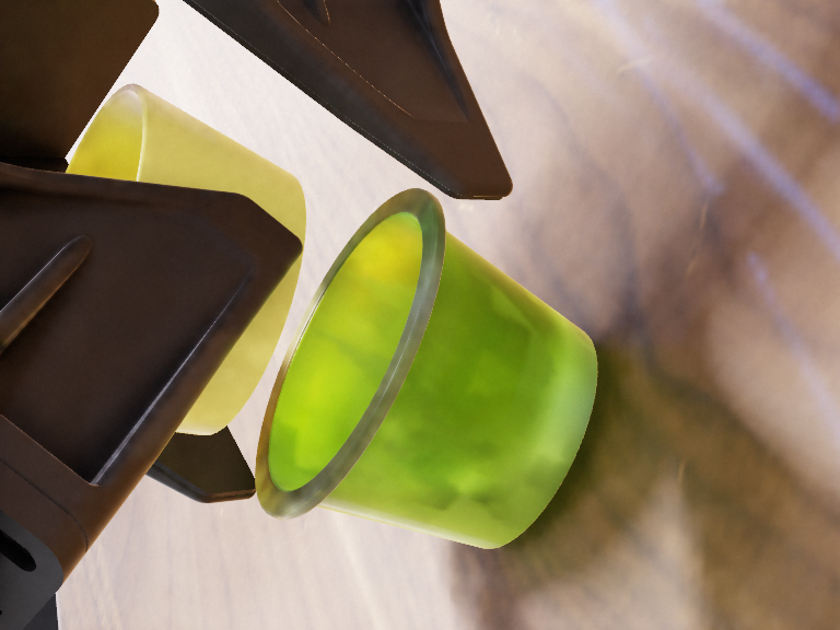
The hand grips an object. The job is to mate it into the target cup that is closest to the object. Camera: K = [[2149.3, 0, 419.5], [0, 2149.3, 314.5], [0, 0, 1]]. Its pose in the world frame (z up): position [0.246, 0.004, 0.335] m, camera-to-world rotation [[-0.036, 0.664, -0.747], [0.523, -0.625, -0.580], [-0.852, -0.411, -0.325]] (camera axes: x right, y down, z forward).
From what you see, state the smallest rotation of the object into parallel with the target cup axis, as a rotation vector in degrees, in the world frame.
[-3, -7, 0]

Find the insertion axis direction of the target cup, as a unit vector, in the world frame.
[0.00, 0.00, -1.00]

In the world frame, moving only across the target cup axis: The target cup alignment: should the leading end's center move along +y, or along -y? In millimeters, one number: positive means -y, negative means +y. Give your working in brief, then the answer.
Move toward the bottom of the picture ≈ 0.1 mm, along [0.64, -0.77, 0.00]
Move to the far side ≈ -0.5 mm, along [-0.77, -0.64, 0.00]
y: 0.1 × -0.77 + -0.5 × -0.64 = 0.2 mm
So: -0.2

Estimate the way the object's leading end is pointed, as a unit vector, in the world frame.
[-0.11, 0.05, -0.99]

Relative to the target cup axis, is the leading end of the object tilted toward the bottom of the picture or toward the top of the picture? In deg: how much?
6° up

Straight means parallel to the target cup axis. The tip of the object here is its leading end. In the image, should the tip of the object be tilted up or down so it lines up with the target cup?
down

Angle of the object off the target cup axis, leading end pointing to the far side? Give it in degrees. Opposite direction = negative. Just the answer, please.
3
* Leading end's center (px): (245, 303)
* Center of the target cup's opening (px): (341, 349)
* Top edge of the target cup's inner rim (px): (405, 212)
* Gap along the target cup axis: 17.0 mm
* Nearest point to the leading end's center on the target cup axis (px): (245, 304)
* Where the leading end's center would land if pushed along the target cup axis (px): (340, 348)
